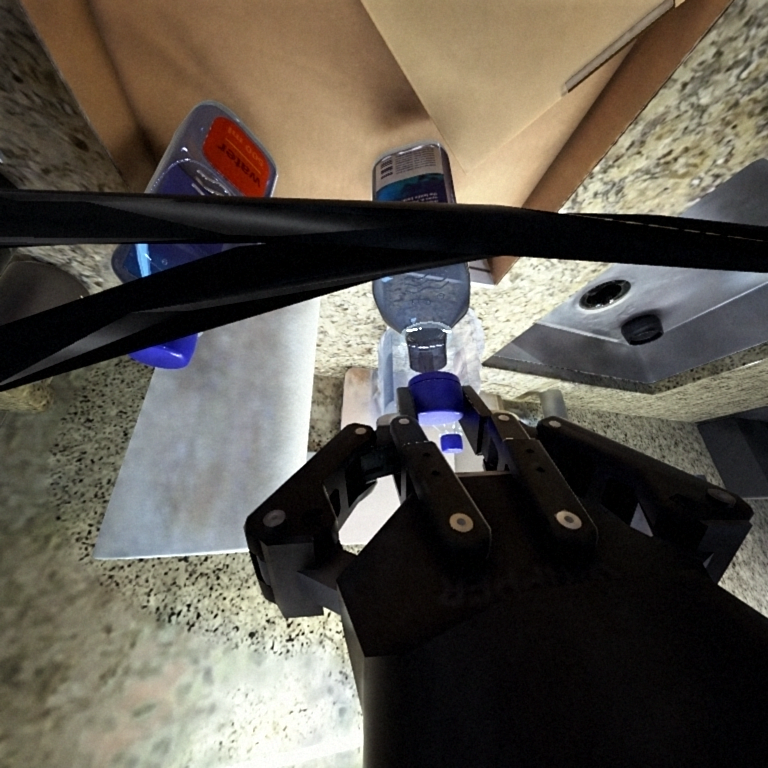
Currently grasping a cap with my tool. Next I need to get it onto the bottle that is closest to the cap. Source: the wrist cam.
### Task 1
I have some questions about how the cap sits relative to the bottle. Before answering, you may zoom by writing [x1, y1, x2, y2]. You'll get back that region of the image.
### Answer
[360, 320, 490, 450]
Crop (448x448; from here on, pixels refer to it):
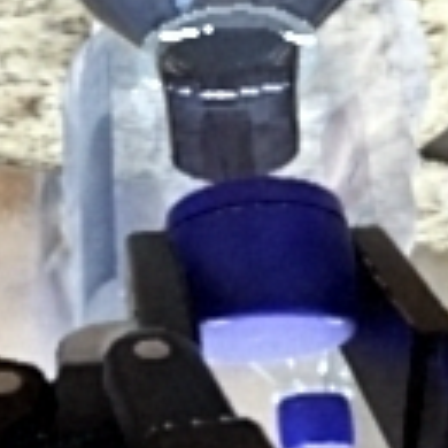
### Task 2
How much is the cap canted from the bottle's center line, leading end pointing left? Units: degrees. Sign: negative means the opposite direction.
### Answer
-0.1
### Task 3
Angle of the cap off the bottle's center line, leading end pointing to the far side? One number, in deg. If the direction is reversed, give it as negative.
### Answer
-1.0
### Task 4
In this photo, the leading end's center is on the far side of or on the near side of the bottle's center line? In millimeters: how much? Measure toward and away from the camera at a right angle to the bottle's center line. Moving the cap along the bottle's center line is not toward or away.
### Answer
Near side, 4.9 mm
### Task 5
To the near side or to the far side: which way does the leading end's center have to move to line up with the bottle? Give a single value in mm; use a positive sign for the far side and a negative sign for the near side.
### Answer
4.9
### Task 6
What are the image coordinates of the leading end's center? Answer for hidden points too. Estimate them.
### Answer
[252, 212]
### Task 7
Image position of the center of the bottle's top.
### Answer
[235, 153]
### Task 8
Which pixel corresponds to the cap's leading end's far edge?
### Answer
[254, 245]
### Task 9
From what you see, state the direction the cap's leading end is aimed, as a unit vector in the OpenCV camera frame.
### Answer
[-0.02, -0.92, 0.40]
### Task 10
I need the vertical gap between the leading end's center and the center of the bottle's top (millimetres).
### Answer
13.7 mm
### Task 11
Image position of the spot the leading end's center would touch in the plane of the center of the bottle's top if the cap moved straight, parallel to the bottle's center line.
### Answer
[245, 139]
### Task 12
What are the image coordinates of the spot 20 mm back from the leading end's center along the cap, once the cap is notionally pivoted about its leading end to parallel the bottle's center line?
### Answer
[263, 329]
